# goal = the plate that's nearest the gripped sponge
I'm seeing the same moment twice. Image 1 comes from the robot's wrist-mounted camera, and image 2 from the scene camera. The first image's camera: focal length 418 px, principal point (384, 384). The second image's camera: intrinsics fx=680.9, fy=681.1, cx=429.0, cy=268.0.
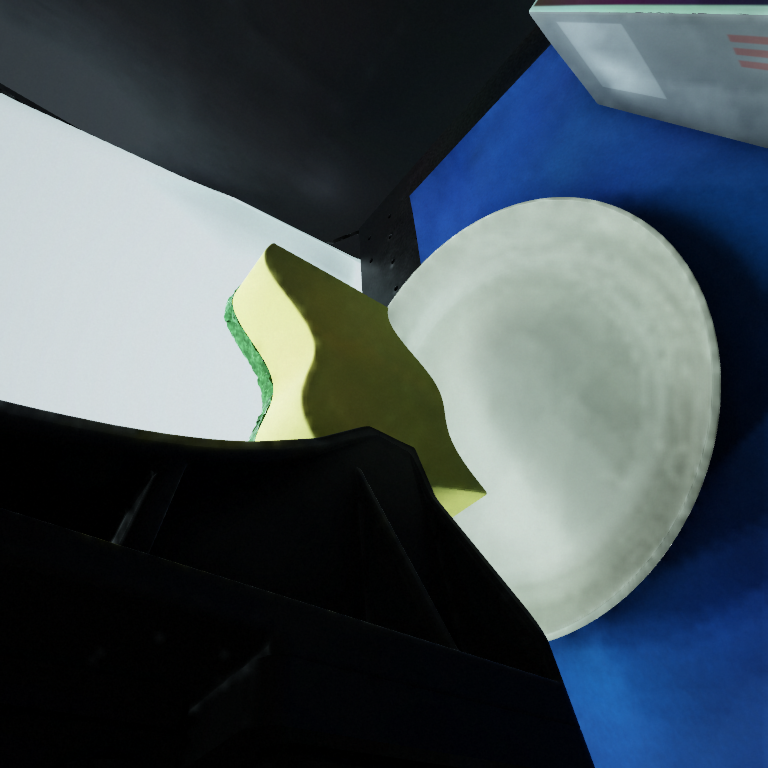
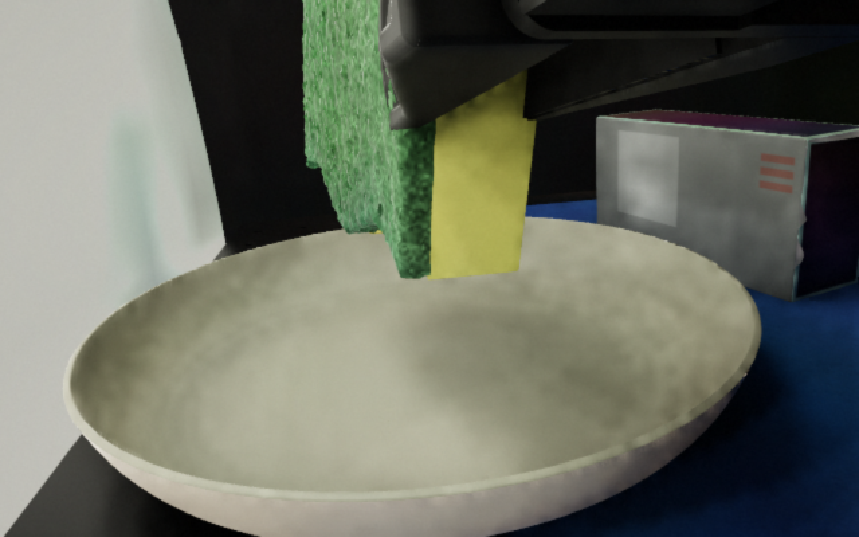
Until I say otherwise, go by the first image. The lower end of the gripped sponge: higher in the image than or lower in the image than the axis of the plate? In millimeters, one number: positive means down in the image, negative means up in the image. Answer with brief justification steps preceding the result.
Leading end at (413, 406), plate at (457, 399)
Gap along the axis ≈ 25.9 mm
Pushed straight in, it lands at (454, 420)
Its miss has a component of 20.4 px down in the image
Scale that way ≈ 2.14 px/mm
Offset = 20.4 / 2.14 = 9.5 mm
=> +9.5
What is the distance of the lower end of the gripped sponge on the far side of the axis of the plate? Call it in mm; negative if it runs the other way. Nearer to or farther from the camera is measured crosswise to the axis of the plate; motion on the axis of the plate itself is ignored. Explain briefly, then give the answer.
The first image: leading end at (413, 406), plate at (457, 399)
The second image: leading end at (391, 227), plate at (410, 298)
Let g be the gap along the axis, d the offset away from the first image's camera, and s the offset downward in the first image
s ≈ 9.5 mm
In the first image it looks 16.2 mm out along the axis: 0.71 g + 0.7 d - 0.02 s = 16.2
In the second image it looks -3.6 mm across the axis (right is positive): -0.78 d - 0.62 s = -3.6
Solving: g = 26.0 mm, d = -2.9 mm
=> -2.9
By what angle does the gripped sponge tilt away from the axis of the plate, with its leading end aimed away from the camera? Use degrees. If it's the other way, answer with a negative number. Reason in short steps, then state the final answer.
Leading end at (413, 406)
50 mm back along its center line: (321, 373)
If it were straight, that would be at (312, 370)
The difference has a component of 8.1 px toward the camera
At about 1.22 px/mm, that's 8.1 / 1.22 = 6.6 mm
Its back end leans asin(6.6 / 50) = 8° that way, so its leading end points away from the camera
=> +8
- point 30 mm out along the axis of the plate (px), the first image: (410, 381)
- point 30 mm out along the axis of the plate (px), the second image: (402, 205)
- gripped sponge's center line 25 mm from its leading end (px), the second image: (393, 142)
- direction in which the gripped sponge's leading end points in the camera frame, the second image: [-0.04, 0.92, 0.38]
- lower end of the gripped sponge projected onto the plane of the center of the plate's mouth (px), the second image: (399, 310)
